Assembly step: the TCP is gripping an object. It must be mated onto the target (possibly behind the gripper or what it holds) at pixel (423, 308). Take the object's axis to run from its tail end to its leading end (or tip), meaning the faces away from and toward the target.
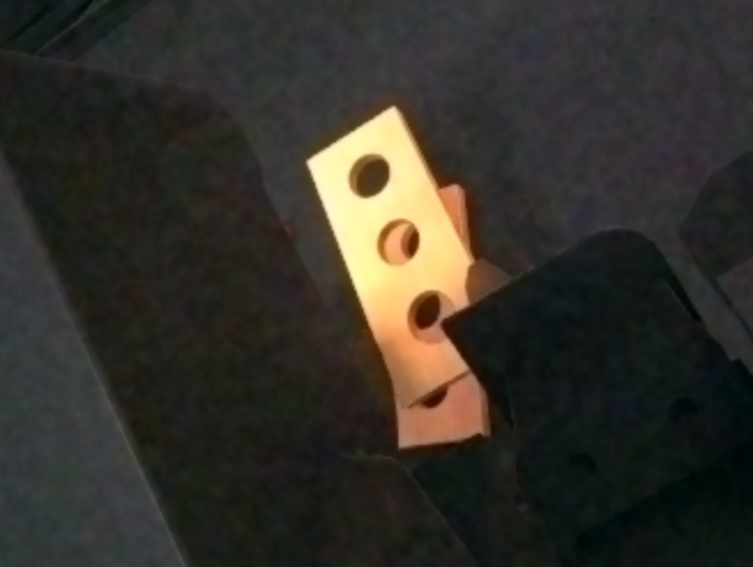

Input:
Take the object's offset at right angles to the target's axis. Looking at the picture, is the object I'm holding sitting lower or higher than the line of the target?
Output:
higher
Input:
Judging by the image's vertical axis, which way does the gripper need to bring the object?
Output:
Down
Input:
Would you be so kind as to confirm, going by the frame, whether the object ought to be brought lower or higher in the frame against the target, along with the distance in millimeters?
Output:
Lower, 13 mm
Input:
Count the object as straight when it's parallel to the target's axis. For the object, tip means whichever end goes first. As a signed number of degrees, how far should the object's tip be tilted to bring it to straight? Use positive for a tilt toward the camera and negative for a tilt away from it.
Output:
+6°
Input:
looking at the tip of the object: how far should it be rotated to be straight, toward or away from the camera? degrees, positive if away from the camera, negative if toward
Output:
-6°
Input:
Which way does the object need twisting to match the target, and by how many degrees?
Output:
Clockwise, 19°
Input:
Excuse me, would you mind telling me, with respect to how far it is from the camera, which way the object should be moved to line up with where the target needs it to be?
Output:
Farther from the camera
